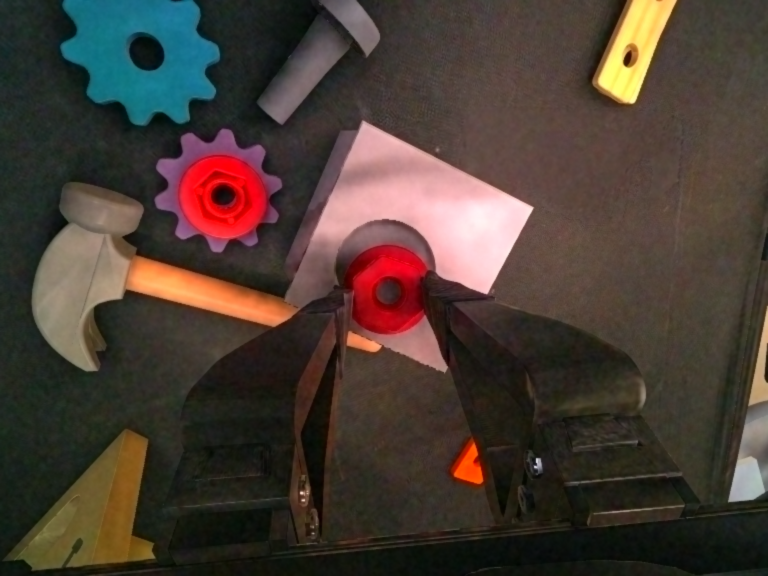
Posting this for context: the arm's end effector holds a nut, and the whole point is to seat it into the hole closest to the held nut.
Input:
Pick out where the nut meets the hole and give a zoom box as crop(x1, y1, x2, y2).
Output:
crop(300, 140, 520, 360)
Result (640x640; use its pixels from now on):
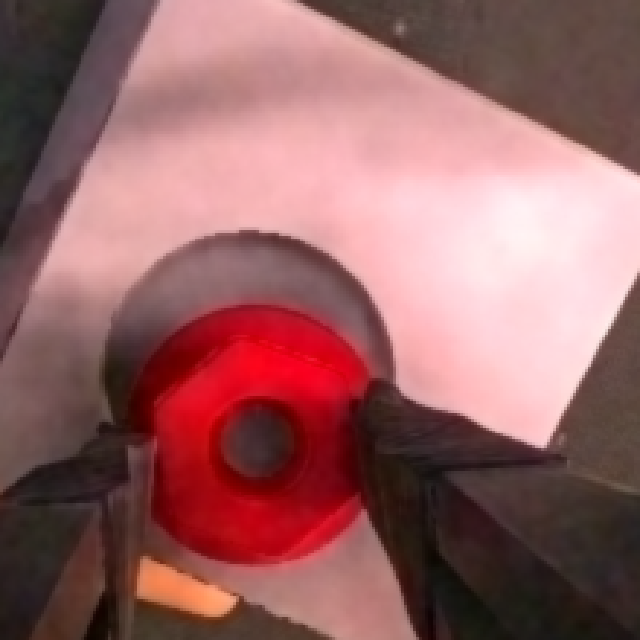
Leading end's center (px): x=254, y=436
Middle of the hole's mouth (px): x=247, y=380
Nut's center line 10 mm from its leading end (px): x=257, y=445
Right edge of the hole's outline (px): x=394, y=380
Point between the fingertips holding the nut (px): x=251, y=426
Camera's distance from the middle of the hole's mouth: 16.5 cm
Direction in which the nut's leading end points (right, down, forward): [-0.03, -0.11, 0.99]
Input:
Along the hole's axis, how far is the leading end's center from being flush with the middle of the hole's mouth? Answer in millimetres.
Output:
Can't tell exactly when looking along the axis: about 0 to 4 mm. A look from the side would settle it.
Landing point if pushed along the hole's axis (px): x=254, y=433
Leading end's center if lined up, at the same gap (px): x=247, y=383
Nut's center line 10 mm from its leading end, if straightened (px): x=257, y=453
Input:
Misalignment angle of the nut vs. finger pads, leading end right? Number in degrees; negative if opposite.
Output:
0
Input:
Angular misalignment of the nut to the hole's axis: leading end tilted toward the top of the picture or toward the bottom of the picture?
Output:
Down
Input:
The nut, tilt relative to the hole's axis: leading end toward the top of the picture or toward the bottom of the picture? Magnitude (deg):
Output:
Down, 6 degrees
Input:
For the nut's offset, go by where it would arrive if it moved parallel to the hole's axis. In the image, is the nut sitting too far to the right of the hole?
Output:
Yes
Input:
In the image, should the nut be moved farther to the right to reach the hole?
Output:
No
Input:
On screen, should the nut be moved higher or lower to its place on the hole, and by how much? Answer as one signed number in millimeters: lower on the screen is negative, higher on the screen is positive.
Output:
+7.1 mm
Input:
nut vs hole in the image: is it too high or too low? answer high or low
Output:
low
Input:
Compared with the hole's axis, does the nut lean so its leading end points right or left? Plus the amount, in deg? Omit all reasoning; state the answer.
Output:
0 degrees
